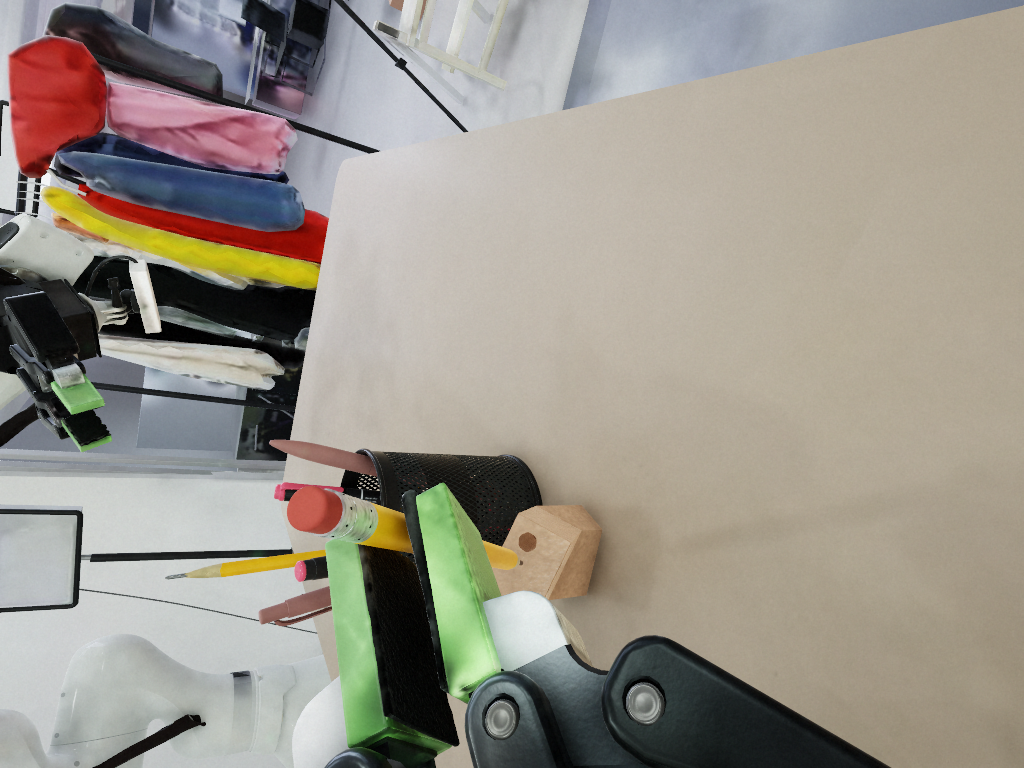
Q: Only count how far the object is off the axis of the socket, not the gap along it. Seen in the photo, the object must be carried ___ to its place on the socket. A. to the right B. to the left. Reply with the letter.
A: A

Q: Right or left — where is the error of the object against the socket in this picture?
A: Left

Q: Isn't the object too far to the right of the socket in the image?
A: No

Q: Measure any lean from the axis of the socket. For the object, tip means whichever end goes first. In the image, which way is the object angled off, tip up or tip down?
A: Tip down

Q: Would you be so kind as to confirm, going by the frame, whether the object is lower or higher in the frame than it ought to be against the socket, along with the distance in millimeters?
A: Lower, 7.9 mm
